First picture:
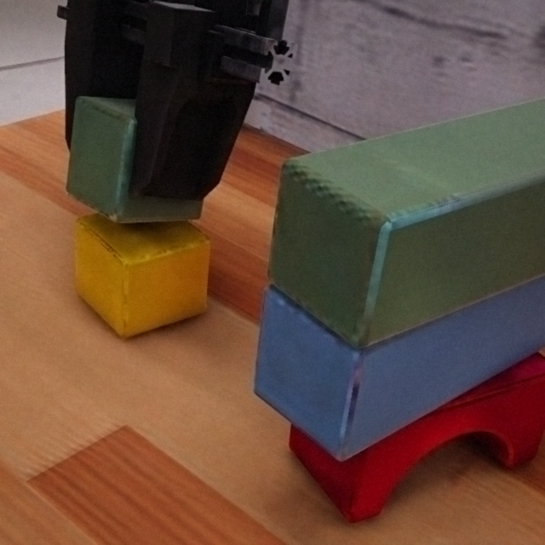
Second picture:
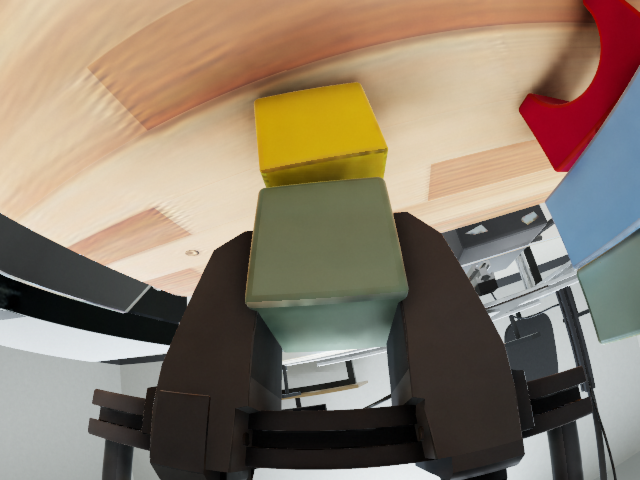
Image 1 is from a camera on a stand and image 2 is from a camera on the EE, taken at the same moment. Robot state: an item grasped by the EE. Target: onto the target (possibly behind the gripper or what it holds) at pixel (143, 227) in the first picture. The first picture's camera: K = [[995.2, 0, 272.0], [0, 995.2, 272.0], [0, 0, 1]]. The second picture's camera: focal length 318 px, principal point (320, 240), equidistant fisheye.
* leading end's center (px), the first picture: (132, 208)
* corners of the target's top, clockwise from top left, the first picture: (73, 216), (159, 196), (213, 238), (124, 263)
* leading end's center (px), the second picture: (327, 221)
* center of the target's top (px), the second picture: (328, 194)
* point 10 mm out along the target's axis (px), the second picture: (336, 228)
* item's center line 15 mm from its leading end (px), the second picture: (329, 272)
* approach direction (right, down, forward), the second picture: [-0.17, -0.89, 0.42]
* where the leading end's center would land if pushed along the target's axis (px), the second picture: (322, 201)
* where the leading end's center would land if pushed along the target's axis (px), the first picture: (132, 227)

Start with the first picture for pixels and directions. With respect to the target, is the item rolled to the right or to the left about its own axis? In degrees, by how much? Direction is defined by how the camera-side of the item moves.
right, 2°

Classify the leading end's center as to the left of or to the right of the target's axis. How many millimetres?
left, 3 mm

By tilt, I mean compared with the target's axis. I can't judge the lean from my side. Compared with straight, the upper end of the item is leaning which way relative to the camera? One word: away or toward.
away

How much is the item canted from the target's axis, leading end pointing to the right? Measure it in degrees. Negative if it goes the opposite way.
-6

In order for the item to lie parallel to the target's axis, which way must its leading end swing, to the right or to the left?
right

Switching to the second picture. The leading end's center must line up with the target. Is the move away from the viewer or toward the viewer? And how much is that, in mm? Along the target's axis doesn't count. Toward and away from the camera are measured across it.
toward, 2 mm

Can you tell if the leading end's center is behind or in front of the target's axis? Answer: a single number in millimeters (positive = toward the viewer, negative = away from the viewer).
-2

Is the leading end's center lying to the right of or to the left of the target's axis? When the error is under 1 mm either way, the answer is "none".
left

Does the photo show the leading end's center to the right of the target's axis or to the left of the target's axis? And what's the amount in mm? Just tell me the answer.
left, 2 mm
